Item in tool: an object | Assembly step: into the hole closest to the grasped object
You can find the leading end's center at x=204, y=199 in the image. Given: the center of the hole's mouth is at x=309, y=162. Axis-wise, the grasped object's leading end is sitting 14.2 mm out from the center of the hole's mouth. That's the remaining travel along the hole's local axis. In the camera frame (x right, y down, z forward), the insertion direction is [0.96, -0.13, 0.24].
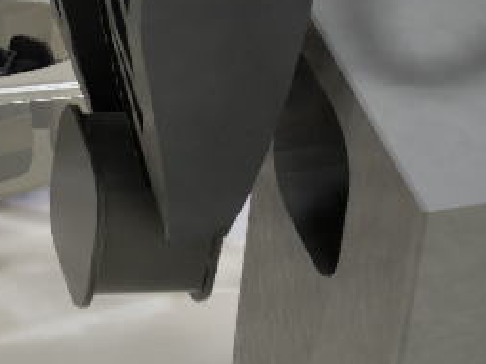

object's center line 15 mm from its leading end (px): x=110, y=204
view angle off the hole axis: 72°
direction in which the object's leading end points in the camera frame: [0.97, -0.04, 0.25]
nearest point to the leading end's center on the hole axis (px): x=220, y=175
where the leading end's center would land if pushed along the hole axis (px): x=291, y=186

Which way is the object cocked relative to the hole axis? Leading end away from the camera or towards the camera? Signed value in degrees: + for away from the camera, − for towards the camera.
1

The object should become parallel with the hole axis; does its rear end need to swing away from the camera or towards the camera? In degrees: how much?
1° away

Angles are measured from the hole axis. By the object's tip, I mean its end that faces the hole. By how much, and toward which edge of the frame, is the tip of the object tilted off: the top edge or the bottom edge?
6° toward the bottom edge

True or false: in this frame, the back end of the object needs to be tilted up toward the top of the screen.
False

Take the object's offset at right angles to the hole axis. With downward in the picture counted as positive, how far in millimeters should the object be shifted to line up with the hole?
-3.3 mm

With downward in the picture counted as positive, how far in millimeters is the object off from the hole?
+3.3 mm

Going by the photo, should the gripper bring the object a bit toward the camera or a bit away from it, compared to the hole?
A bit toward the camera, 10.6 mm.

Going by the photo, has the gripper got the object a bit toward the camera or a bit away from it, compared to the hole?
A bit away from the camera, 10.6 mm.
